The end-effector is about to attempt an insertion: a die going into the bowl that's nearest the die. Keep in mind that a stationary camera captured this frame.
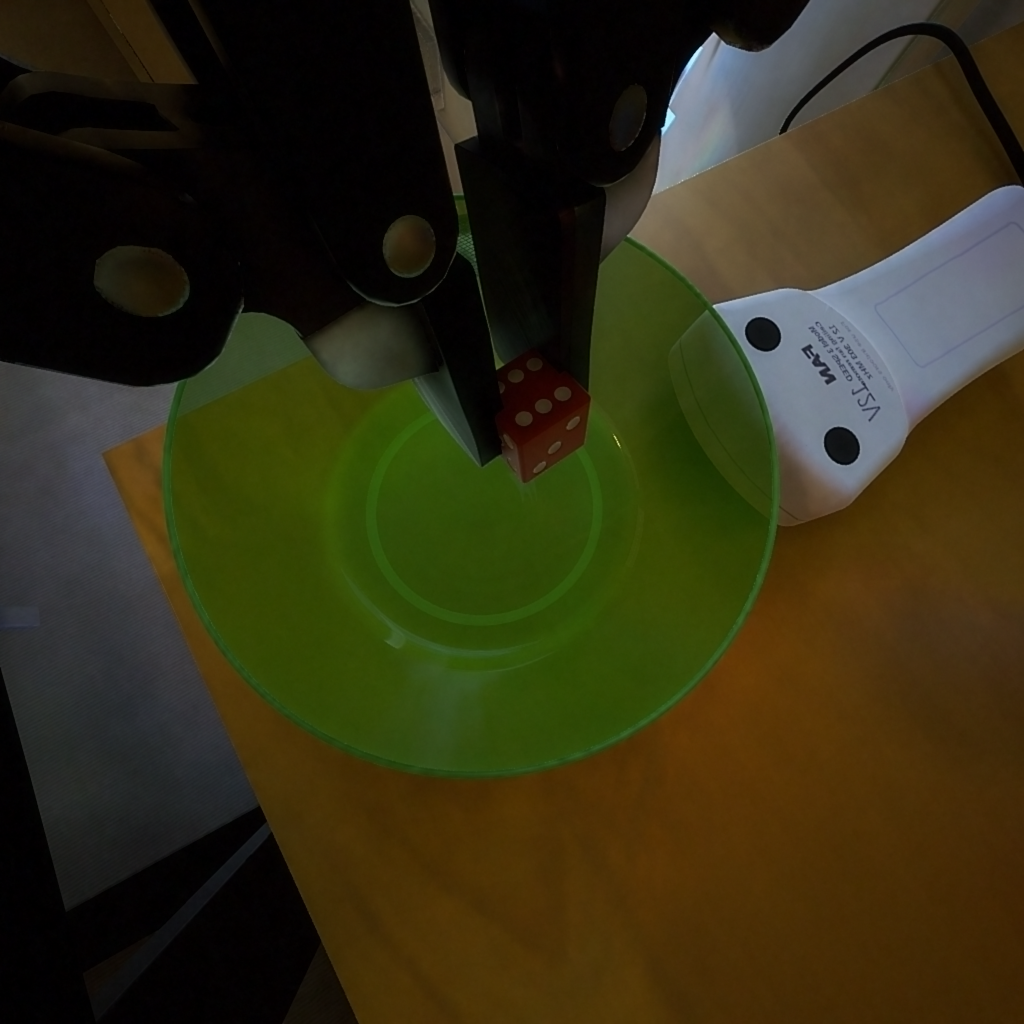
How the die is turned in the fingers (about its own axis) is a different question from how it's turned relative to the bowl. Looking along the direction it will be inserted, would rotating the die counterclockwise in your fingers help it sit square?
Yes
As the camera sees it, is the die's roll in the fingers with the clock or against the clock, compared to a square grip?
with the clock
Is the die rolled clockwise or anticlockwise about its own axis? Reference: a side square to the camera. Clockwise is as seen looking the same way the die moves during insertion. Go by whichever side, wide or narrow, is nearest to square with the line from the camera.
anticlockwise
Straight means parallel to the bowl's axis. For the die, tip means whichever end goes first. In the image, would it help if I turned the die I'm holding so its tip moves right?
No
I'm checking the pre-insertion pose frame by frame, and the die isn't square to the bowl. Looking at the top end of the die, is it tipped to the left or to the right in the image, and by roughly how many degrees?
To the left, about 9.7°
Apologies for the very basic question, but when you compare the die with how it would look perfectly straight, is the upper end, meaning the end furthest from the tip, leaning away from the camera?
Yes
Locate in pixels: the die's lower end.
(532, 439)
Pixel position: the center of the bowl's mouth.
(483, 443)
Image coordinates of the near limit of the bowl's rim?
(431, 771)
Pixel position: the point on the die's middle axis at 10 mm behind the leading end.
(530, 407)
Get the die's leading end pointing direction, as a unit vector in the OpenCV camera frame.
[0.08, 0.38, 0.92]
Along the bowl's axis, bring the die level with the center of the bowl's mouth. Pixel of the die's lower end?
(531, 445)
